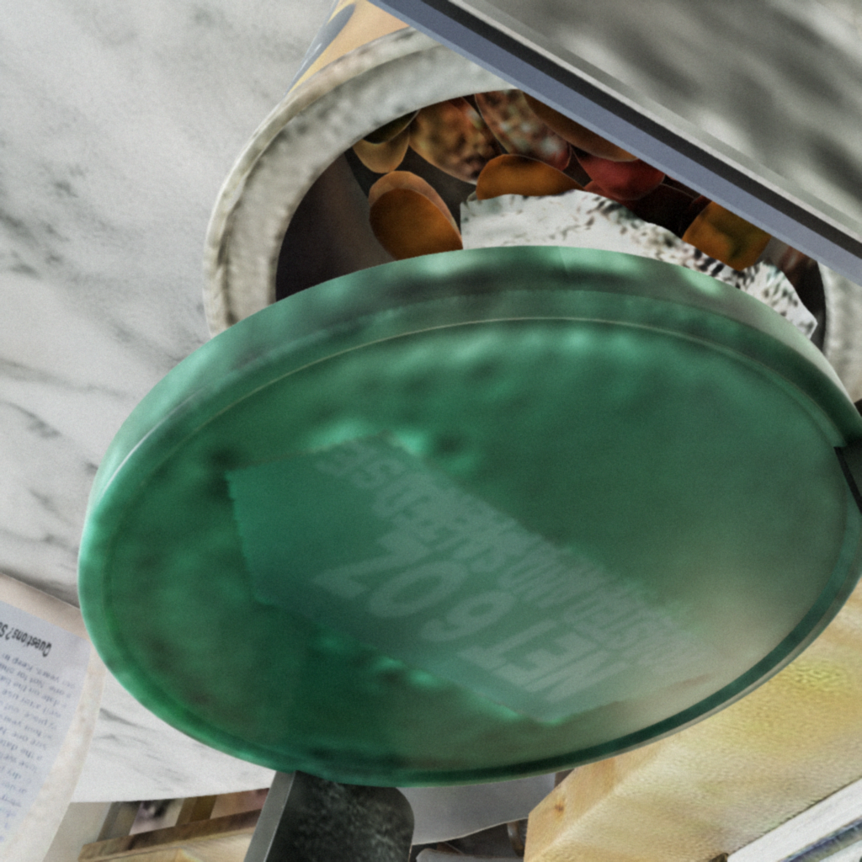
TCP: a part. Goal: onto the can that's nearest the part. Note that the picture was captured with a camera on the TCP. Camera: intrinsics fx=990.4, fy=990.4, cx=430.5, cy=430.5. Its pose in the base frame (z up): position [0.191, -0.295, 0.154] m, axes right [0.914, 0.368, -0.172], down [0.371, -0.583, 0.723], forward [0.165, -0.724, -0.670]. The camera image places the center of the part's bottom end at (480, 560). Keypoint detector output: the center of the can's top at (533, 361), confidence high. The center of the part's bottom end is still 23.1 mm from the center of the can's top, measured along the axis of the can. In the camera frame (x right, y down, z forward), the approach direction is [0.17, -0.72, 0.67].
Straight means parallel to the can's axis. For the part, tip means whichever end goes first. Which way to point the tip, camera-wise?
Toward the camera.

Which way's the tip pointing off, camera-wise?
Away from the camera.

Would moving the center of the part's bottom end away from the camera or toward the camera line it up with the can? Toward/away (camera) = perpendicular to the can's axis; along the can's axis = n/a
toward

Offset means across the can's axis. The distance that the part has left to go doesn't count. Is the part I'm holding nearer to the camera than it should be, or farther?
It's farther than it should be.

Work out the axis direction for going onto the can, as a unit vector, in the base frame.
[0.00, 0.00, -1.00]

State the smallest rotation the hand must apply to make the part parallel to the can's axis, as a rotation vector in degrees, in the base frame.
[7, -14, 0]

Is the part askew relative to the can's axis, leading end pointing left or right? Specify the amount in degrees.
left, 15°

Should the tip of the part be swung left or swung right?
It should be swung right.

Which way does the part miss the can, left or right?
left

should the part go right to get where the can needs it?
yes
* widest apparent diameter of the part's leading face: 779 px
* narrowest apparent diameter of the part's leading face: 489 px
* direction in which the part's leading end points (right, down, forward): [-0.10, -0.71, 0.70]
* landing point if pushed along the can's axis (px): (504, 419)
